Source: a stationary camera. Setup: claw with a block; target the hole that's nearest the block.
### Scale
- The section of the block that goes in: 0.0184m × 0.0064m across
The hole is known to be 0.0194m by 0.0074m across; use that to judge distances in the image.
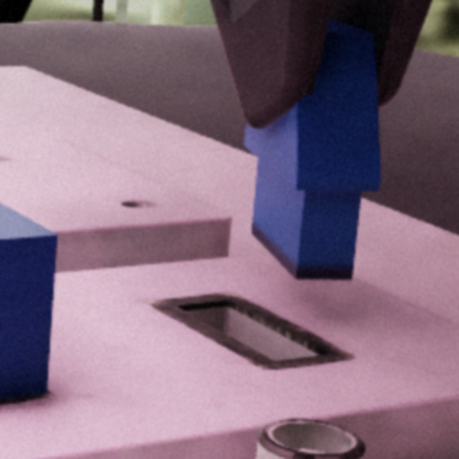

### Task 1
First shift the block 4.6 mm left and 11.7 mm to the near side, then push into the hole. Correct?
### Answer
Not yet. Turn the block 19.1° counterclockwise, as seen from its back end. Then make that move, and slide it straight in.
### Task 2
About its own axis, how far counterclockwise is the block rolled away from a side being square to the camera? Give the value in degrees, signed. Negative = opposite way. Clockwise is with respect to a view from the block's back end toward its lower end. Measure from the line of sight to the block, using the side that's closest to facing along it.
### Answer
18.5
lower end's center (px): (299, 255)
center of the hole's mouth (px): (250, 328)
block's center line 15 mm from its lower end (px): (312, 127)
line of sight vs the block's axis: 74.3°
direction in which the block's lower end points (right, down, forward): [-0.05, 0.96, 0.27]
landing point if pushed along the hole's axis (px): (294, 302)
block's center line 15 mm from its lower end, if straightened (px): (313, 127)
